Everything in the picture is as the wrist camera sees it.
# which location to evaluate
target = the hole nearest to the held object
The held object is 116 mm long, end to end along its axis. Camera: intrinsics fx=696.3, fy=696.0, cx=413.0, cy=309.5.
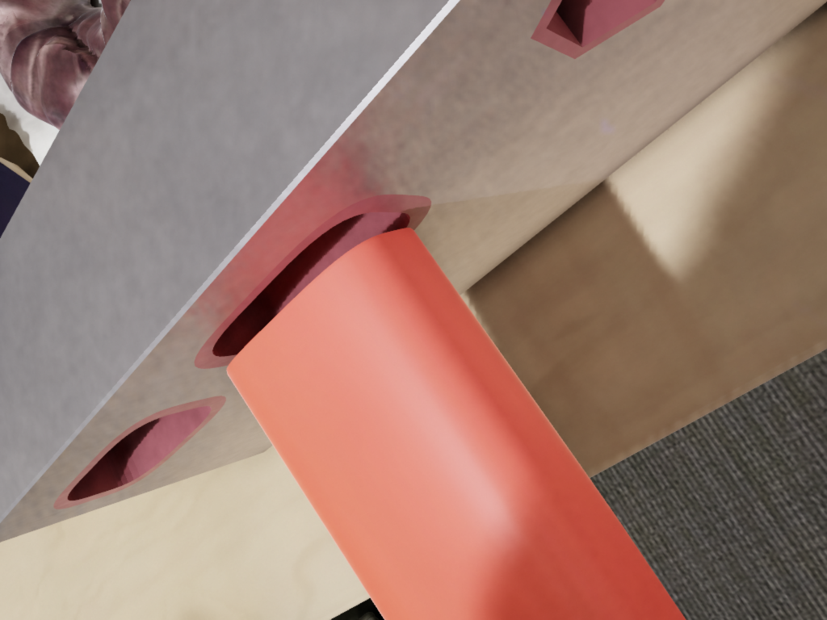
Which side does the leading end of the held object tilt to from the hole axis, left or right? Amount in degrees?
5 degrees left
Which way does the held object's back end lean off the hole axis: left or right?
right
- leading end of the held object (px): (315, 303)
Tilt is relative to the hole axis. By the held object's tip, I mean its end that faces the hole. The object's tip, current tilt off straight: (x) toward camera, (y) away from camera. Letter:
x
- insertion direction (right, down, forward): [-0.48, -0.84, 0.25]
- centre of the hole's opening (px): (307, 289)
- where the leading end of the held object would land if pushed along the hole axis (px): (307, 290)
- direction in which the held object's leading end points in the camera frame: [-0.56, -0.82, 0.14]
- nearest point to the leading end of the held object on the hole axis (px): (314, 303)
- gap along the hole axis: 3 mm
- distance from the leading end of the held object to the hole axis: 0 mm
